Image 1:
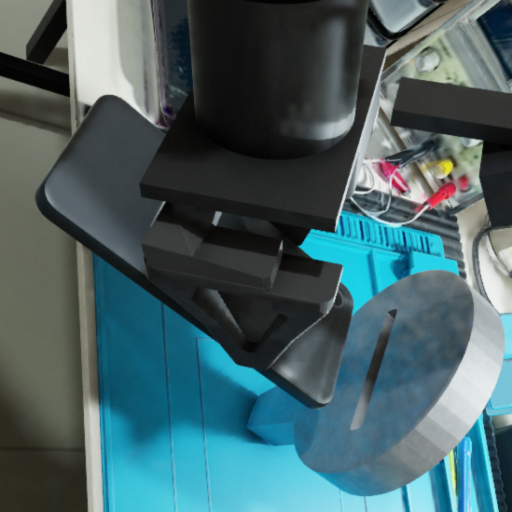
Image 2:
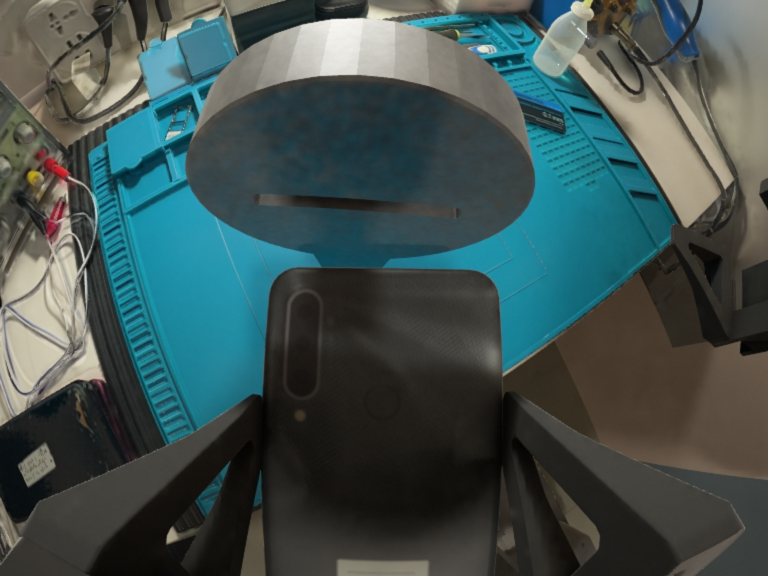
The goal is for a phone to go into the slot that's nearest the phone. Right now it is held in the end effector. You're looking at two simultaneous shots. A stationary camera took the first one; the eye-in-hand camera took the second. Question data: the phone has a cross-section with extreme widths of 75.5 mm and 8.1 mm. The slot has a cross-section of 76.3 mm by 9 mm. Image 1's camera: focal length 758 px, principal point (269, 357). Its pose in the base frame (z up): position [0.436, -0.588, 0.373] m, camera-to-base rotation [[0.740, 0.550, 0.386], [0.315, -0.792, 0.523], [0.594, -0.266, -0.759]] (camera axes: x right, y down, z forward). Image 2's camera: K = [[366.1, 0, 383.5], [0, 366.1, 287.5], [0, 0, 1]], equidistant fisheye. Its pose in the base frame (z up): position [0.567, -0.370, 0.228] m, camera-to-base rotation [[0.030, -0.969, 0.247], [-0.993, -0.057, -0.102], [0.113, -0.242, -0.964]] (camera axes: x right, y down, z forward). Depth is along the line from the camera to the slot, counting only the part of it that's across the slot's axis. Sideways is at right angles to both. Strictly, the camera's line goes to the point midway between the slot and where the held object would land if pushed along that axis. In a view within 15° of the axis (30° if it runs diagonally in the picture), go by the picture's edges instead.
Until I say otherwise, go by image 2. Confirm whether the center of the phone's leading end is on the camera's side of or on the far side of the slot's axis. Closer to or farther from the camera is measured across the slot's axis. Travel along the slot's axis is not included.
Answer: Camera's side
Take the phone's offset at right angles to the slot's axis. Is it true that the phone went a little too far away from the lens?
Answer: No
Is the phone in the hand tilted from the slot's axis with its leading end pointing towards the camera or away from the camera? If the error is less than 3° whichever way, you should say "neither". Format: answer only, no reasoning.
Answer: neither
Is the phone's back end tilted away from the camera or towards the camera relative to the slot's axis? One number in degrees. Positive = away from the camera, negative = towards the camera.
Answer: -1
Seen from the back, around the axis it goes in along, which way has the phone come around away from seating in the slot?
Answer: Counterclockwise
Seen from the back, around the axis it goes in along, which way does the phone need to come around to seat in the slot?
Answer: Clockwise
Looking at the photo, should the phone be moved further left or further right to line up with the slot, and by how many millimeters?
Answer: Further left, 10.0 mm
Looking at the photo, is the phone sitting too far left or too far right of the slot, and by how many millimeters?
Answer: Too far right, 10.0 mm
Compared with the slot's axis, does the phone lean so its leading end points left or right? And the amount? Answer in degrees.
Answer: 1° left
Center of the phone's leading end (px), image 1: (340, 353)
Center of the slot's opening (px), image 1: (374, 366)
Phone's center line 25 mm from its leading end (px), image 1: (303, 324)
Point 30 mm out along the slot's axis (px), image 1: (333, 333)
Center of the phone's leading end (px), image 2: (384, 269)
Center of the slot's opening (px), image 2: (358, 204)
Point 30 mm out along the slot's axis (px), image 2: (353, 286)
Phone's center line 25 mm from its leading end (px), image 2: (383, 345)
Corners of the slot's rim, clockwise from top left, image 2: (251, 193), (464, 208), (457, 219), (256, 205)
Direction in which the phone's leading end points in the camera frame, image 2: [0.02, -0.96, 0.26]
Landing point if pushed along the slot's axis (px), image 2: (386, 202)
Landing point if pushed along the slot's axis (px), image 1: (374, 380)
